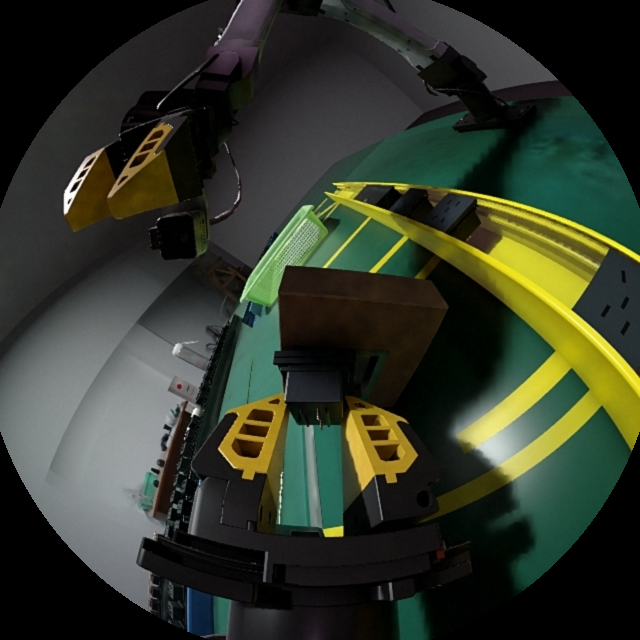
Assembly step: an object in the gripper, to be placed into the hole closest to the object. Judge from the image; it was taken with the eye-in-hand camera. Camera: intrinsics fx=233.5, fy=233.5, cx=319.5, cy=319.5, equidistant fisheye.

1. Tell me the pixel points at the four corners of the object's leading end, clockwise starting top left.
[274, 350], [355, 348], [353, 387], [290, 388]

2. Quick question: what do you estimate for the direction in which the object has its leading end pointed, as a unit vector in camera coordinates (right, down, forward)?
[0.03, -0.73, 0.68]

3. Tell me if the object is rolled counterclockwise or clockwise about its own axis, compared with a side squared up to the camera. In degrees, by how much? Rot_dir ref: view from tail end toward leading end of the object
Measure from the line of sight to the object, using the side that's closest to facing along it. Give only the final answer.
Counterclockwise, 7°

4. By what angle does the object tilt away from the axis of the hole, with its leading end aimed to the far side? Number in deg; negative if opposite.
-7

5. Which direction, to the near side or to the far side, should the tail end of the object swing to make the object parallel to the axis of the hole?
Near side

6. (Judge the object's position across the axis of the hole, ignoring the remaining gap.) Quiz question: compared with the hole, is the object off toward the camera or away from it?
Toward it

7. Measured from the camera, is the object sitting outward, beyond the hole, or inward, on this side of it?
Inward

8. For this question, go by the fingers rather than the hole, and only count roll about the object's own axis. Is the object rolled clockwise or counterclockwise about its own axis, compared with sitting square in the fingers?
Counterclockwise

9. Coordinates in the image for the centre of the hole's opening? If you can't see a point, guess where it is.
[336, 378]

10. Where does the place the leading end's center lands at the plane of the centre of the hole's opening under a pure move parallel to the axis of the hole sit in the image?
[318, 366]

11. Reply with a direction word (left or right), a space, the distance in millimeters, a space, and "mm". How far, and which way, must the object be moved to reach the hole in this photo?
right 11 mm

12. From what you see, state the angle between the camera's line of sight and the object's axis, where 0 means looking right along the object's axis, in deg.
60°

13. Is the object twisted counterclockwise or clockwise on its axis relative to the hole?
Counterclockwise

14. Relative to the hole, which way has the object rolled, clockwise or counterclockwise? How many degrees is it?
Counterclockwise, 10°

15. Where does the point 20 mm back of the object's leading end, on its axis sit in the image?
[317, 402]

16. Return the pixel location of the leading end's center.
[318, 371]
